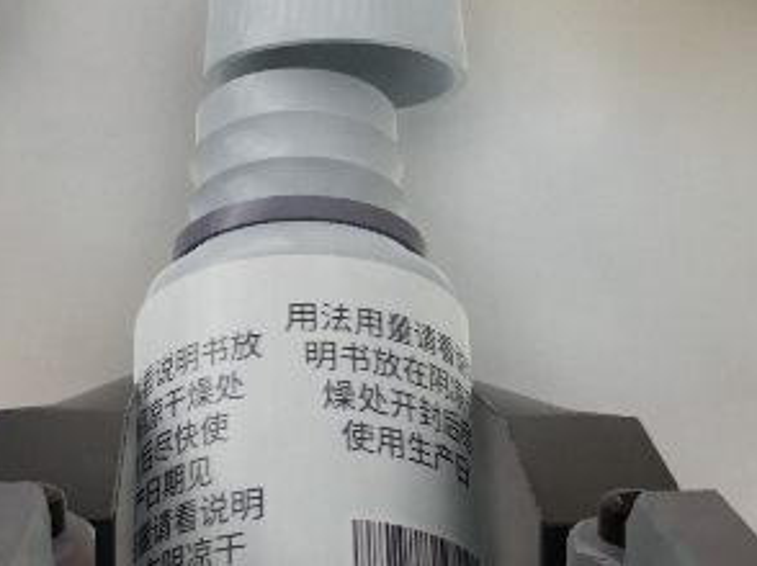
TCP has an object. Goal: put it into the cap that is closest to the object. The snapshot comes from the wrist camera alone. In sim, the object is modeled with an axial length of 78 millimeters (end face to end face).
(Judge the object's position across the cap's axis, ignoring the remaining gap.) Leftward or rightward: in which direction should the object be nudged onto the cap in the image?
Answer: Rightward

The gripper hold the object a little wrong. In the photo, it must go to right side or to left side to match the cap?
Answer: Right side

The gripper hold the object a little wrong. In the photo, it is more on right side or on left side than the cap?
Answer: Left side

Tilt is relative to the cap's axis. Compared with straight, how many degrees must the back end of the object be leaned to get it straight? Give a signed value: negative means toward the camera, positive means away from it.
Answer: +14°

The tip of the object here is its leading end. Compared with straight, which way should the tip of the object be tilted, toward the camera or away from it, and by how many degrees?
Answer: Toward the camera, 14°
